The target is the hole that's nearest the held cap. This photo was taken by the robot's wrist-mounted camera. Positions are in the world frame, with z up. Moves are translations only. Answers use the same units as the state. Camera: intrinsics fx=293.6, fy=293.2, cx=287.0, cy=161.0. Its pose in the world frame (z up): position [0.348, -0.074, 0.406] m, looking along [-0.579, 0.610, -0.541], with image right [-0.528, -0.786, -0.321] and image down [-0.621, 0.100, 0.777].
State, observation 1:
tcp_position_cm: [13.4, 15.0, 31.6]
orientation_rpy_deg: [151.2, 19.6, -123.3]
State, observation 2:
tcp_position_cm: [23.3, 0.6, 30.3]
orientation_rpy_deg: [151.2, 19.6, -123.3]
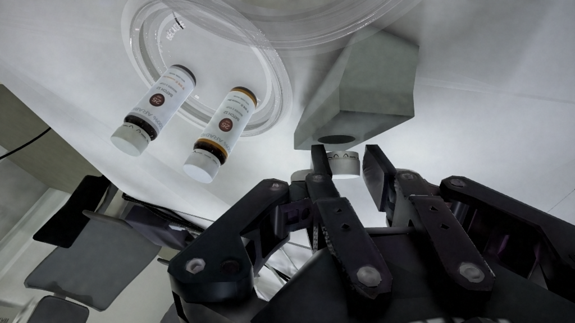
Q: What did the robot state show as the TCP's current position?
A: [23.3, 0.6, 30.3]
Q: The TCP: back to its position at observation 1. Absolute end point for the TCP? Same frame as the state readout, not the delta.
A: [13.4, 15.0, 31.6]
